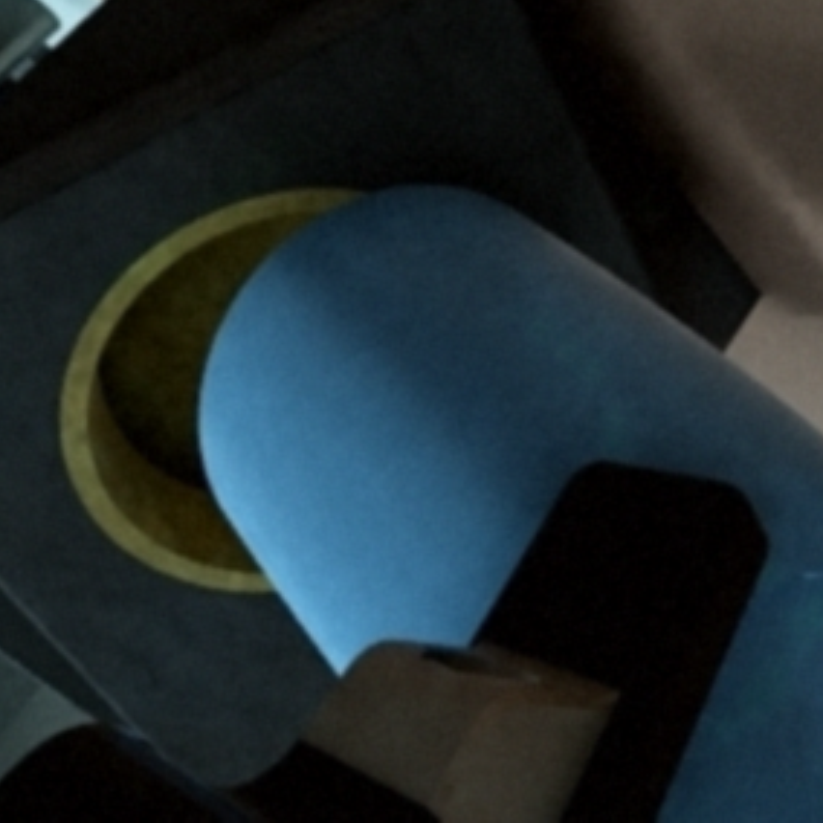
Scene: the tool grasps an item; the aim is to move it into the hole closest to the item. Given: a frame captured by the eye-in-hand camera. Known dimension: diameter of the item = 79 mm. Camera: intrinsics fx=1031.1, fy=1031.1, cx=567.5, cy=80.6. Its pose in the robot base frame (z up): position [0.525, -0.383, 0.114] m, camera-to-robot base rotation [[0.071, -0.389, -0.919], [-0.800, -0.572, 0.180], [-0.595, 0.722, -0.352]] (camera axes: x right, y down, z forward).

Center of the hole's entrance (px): (309,399)
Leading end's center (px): (407,381)
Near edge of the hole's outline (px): (256,220)
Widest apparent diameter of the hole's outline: 427 px
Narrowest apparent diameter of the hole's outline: 348 px
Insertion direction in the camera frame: [-0.33, -0.27, 0.90]
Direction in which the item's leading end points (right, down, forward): [-0.50, -0.10, 0.86]
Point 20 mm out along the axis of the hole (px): (320,457)
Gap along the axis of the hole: 12.6 mm
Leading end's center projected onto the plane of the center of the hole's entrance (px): (395,349)
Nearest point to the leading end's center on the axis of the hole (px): (316,434)
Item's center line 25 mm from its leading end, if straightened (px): (435,457)

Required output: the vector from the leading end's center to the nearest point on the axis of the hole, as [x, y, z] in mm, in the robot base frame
[-1.5, 7.8, 18.2]

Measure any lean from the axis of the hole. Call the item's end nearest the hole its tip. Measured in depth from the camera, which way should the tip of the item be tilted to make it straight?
Toward the camera

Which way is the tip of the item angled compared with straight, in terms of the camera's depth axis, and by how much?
Away from the camera, 7°

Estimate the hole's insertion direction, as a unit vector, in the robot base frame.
[-0.75, 0.58, -0.31]

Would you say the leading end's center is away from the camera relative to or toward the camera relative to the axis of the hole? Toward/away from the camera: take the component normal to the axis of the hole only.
Toward

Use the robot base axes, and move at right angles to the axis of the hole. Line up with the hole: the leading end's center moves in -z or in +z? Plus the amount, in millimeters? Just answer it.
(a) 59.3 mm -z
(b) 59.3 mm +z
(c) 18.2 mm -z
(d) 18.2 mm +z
d

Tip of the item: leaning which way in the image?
Left
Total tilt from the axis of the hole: 14 degrees
